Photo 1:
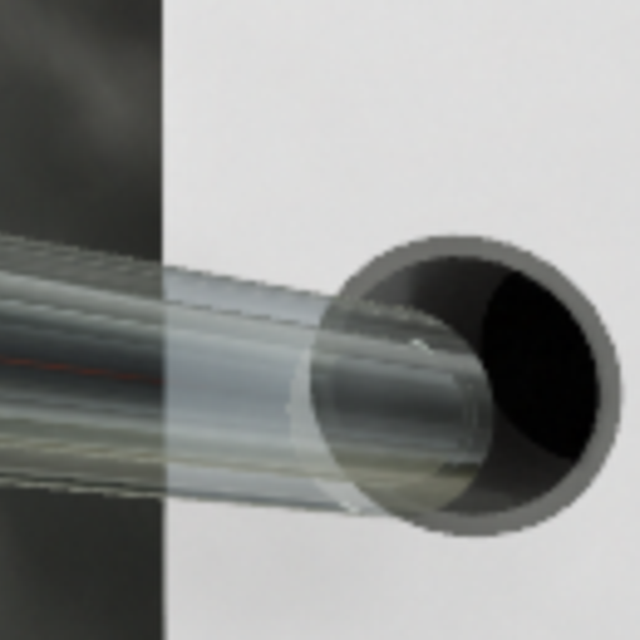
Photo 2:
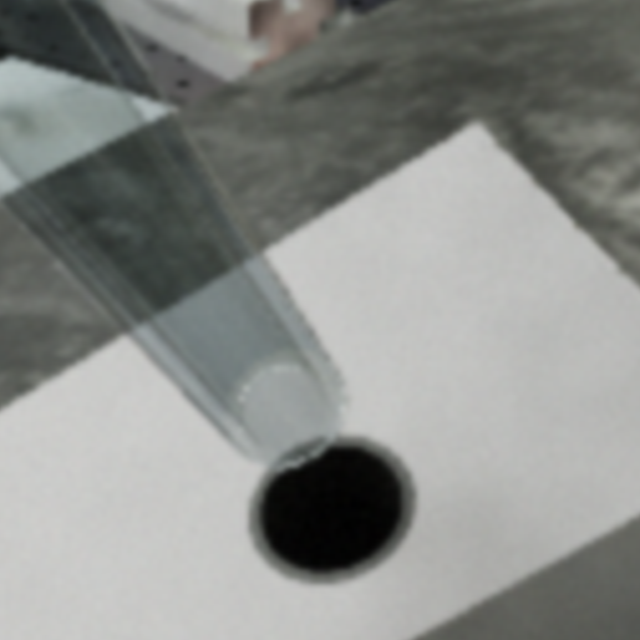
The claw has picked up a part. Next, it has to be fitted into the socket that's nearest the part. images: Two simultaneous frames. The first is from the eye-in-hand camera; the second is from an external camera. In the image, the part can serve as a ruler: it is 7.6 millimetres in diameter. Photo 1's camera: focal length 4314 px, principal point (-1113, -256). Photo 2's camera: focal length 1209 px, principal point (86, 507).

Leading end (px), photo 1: (391, 412)
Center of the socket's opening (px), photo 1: (463, 385)
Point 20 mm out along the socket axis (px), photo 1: (341, 416)
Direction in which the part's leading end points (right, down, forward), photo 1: [0.66, 0.17, 0.73]
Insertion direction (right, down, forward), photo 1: [0.52, 0.07, 0.85]
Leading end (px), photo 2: (286, 409)
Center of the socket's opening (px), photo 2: (329, 507)
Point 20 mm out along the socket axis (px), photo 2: (243, 338)
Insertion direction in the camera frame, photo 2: [0.40, 0.47, 0.79]
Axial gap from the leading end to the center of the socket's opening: 12.3 mm
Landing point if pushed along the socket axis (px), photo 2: (334, 505)
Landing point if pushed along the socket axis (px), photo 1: (462, 394)
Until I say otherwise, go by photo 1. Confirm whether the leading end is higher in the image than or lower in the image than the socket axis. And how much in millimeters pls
0.3 mm lower
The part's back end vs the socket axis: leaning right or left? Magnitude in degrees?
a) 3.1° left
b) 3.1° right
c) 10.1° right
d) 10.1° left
d
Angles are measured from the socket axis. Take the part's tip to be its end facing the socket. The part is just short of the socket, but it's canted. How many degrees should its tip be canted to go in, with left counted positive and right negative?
+10.1°
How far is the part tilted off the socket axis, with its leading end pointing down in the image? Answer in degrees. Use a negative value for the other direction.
+6.0
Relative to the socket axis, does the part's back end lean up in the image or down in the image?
Up
